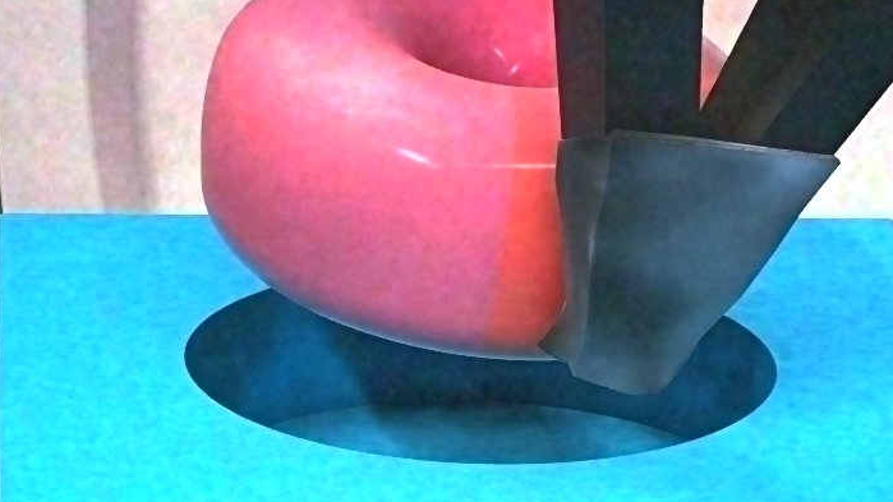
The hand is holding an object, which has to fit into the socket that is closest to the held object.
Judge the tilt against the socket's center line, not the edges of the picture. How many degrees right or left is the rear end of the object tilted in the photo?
7° right.
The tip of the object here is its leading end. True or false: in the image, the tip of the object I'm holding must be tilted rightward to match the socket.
True
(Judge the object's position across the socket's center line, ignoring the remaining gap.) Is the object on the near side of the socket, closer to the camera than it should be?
No
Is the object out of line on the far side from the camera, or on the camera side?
On the far side from the camera, 2 mm.
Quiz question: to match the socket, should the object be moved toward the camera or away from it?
Toward it
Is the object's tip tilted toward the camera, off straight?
No.
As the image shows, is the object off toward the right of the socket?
No
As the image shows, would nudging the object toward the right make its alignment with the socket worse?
No
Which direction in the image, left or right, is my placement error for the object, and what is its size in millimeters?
Left, 2 mm
